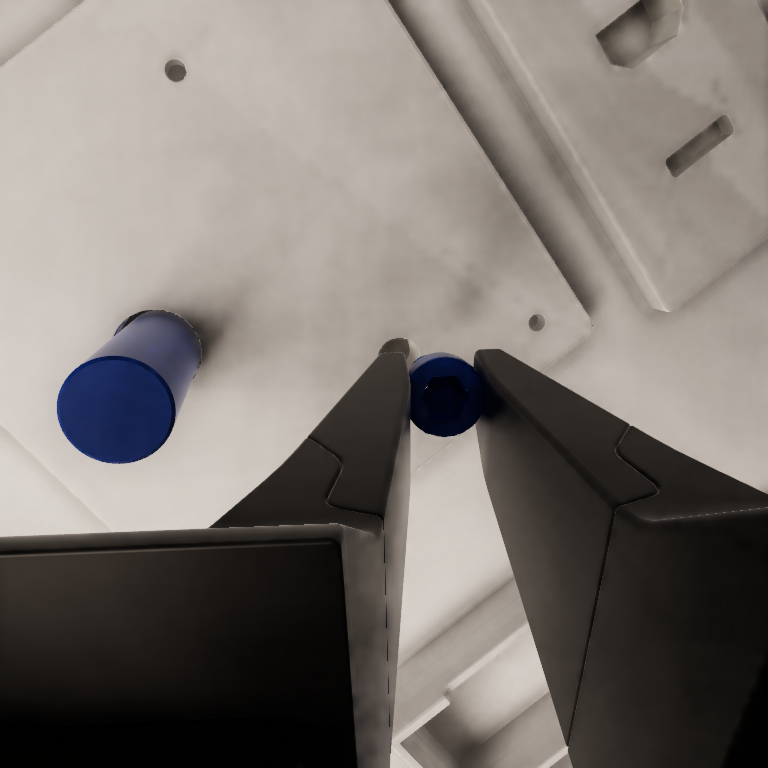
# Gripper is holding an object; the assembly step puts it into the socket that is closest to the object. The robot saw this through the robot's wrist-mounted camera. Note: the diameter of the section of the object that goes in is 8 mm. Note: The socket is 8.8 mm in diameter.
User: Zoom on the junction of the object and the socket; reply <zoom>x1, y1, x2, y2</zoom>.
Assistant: <zoom>340, 260, 540, 460</zoom>
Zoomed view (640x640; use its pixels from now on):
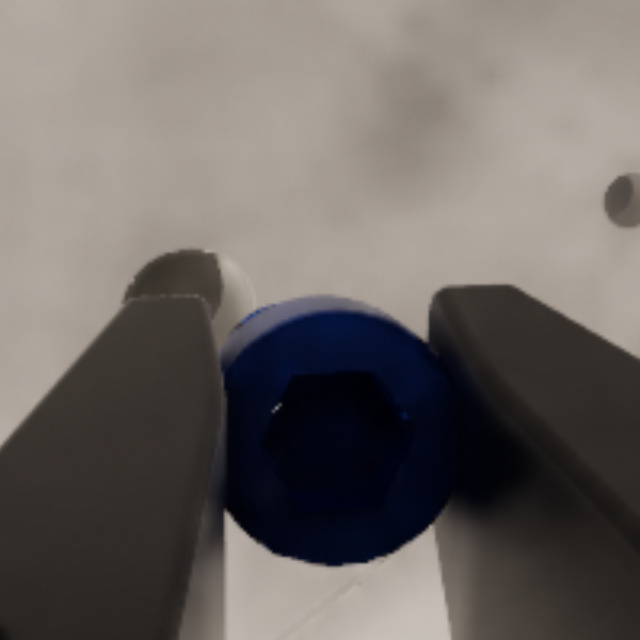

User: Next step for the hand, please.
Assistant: Tilt the object's rear end 9° to the right and 6° toward the bottom of the picture, pivoting on its leading end. Move the object 3 mm to the left. Then slide it straight in.

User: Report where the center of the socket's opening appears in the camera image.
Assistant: (188, 315)

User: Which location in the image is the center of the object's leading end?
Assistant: (284, 367)

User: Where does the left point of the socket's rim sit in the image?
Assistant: (122, 318)

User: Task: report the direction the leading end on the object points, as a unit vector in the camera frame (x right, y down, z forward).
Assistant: [-0.02, -0.14, 0.99]

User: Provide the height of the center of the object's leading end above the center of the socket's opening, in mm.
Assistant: 14

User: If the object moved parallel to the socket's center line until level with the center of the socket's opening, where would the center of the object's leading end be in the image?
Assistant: (232, 318)
